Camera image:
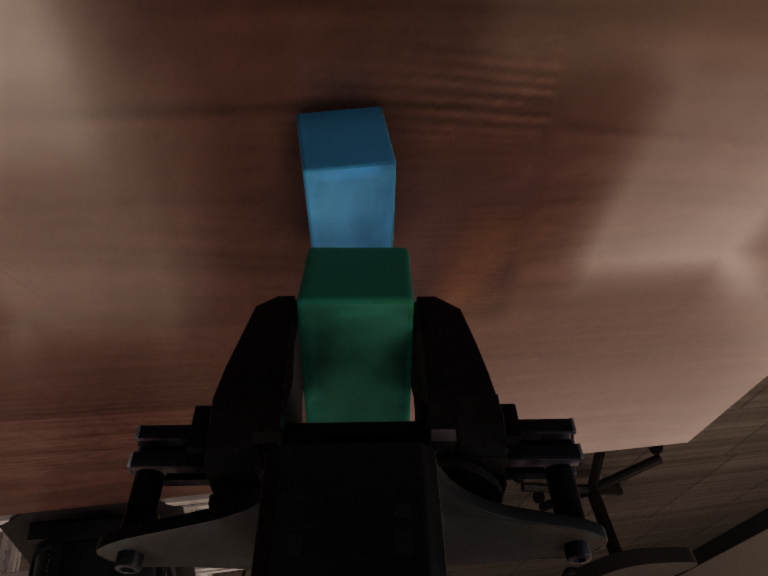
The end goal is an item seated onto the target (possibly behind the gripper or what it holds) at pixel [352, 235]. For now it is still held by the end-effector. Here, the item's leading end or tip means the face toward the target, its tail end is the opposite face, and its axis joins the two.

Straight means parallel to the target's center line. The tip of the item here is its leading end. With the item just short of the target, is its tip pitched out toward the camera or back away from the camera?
Back away from the camera
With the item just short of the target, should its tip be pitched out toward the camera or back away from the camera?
Out toward the camera
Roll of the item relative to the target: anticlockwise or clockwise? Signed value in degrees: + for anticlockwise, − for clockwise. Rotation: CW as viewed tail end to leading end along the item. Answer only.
-1
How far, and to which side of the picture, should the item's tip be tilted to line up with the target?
7° to the left
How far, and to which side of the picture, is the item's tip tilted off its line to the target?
7° to the right
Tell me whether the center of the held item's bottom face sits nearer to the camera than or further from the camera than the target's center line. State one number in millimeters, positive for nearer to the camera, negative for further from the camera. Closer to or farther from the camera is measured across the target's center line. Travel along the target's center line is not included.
-6.8
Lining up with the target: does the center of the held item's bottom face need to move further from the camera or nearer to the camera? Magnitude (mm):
Nearer, 6.8 mm
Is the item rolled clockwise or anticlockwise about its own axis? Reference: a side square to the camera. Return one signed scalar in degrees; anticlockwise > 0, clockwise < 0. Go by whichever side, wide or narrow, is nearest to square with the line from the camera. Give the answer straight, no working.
3
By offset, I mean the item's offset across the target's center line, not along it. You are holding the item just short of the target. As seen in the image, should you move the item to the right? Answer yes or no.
Yes
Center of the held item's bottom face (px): (359,333)
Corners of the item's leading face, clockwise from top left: (307,245), (409,245), (404,407), (317,407)
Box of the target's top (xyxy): [301, 161, 398, 295]
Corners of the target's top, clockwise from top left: (301,170), (398,161), (392,285), (316,295)
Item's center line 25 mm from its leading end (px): (357,385)
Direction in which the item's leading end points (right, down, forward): [-0.01, -0.51, 0.86]
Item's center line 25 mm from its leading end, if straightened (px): (371,405)
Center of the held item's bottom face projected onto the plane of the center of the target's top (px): (345,250)
